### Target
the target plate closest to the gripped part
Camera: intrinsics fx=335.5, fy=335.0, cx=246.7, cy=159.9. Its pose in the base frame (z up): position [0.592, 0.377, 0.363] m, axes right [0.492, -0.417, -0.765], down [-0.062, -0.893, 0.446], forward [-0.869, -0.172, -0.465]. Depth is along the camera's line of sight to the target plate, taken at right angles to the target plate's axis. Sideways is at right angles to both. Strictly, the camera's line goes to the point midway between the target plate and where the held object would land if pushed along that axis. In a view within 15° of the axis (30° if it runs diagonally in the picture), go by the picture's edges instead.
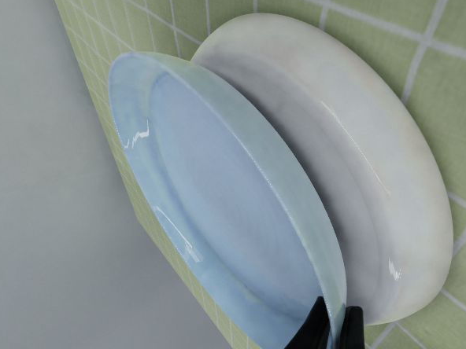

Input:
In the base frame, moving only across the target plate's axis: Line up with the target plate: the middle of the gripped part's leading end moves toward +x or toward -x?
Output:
+x
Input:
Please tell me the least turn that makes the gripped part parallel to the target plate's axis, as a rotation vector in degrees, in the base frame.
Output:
[-1, -1, 0]
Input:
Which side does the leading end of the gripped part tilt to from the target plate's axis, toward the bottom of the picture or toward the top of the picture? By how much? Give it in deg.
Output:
1.3 degrees up
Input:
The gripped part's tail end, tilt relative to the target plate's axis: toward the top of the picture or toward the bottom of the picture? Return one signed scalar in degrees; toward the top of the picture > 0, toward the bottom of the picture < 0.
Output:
-1.3
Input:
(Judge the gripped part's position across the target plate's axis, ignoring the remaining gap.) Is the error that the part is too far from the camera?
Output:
Yes
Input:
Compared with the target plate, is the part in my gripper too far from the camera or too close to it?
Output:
It's too far from the camera.
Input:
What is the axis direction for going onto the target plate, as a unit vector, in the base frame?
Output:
[0.00, 0.00, -1.00]
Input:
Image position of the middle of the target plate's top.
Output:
[257, 196]
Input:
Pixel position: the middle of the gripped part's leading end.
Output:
[226, 201]
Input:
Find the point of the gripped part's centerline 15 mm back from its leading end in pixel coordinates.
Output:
[205, 215]
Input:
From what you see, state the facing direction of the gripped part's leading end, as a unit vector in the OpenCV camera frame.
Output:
[0.75, -0.46, 0.47]
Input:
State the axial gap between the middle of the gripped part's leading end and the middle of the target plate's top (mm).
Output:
12.0
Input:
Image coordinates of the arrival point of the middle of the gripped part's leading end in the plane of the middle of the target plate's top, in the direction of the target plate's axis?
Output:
[243, 190]
